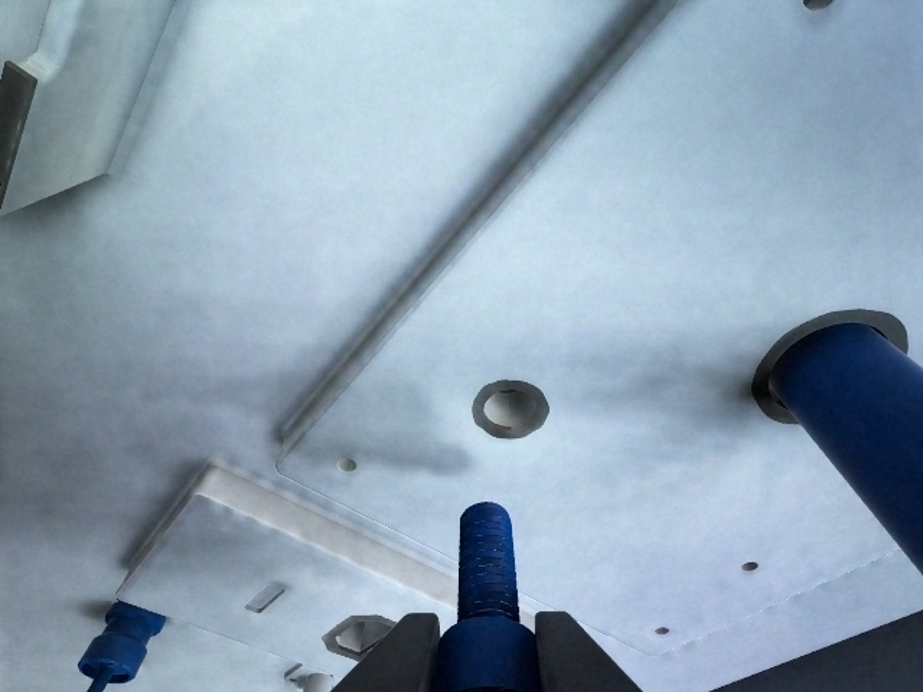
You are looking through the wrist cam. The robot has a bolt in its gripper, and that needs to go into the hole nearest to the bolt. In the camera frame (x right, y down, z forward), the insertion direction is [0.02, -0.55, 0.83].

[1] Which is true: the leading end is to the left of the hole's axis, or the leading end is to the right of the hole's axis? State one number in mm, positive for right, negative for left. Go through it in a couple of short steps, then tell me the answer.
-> Leading end at (485, 521), hole at (510, 410)
Gap along the axis ≈ 11.7 mm
Pushed straight in, it lands at (484, 465)
Its miss has a component of 29.5 px left
Scale that way ≈ 5.79 px/mm
Offset = 29.5 / 5.79 = 5.1 mm
So: -5.1

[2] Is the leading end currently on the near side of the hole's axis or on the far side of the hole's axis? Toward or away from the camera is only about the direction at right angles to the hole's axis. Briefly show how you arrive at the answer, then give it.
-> Leading end at (485, 521), hole at (510, 410)
Gap along the axis ≈ 11.7 mm
Pushed straight in, it lands at (484, 465)
Its miss has a component of 53.9 px to the far side
Scale that way ≈ 4.19 px/mm
Offset = 53.9 / 4.19 = 12.9 mm
So: far side

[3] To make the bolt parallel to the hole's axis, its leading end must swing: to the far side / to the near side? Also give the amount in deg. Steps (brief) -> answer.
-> If it were straight, the bolt would be seen about 54° from end-on
It's seen about 46° from end-on
Its rear end leans 54 - 46 = 8° to the near side, so its leading end points to the far side
So: 8 degrees to the near side
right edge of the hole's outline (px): (537, 409)
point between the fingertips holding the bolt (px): (496, 633)
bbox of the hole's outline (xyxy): [483, 389, 537, 430]
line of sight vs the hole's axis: 41 degrees
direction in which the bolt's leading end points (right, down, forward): [0.03, -0.44, 0.90]
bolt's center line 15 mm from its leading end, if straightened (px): (488, 616)
